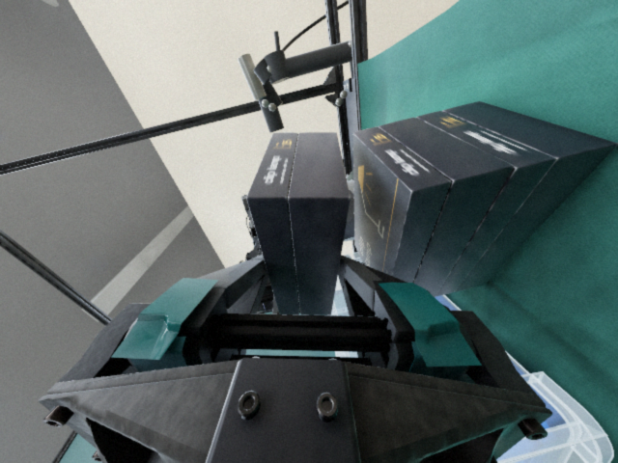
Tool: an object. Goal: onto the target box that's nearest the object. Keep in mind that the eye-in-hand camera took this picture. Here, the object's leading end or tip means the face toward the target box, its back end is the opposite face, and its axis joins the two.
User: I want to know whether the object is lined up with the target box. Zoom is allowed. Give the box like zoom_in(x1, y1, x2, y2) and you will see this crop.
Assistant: zoom_in(200, 40, 550, 390)
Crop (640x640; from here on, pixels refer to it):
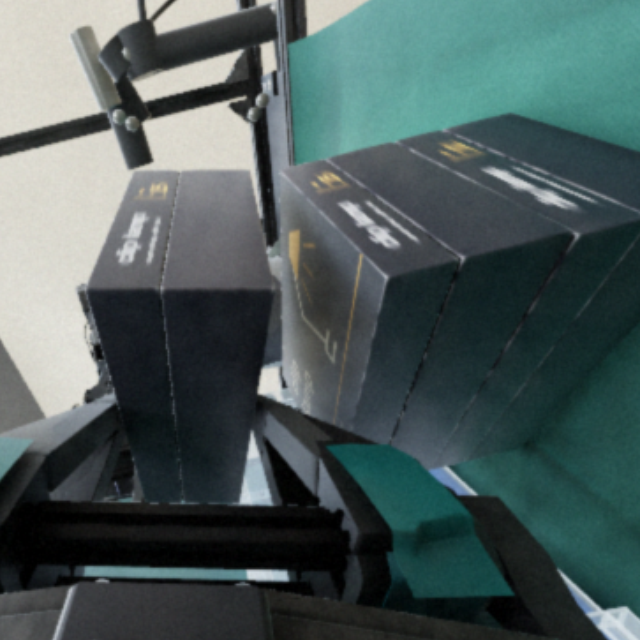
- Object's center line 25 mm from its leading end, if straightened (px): (194, 367)
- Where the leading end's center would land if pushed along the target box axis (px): (308, 339)
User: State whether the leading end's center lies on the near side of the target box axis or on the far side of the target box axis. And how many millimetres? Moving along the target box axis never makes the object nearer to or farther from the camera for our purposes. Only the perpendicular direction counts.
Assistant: Unclear from this view: probably between 7.0 mm to the near side and 6.0 mm to the far side. I'd look again from closer, or from another side.
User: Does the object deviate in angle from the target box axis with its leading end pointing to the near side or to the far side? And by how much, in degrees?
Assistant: 0 degrees
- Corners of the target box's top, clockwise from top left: (278, 168), (385, 278), (335, 496), (282, 375)
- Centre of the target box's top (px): (310, 349)
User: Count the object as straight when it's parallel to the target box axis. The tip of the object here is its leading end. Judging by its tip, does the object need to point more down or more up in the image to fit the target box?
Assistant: up
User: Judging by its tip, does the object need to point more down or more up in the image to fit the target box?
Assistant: up
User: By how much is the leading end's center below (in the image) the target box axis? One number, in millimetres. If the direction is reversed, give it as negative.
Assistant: -4.9
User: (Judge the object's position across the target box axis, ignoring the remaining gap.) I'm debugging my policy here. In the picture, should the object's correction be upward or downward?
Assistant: Downward
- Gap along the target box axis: 32.2 mm
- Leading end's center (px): (244, 355)
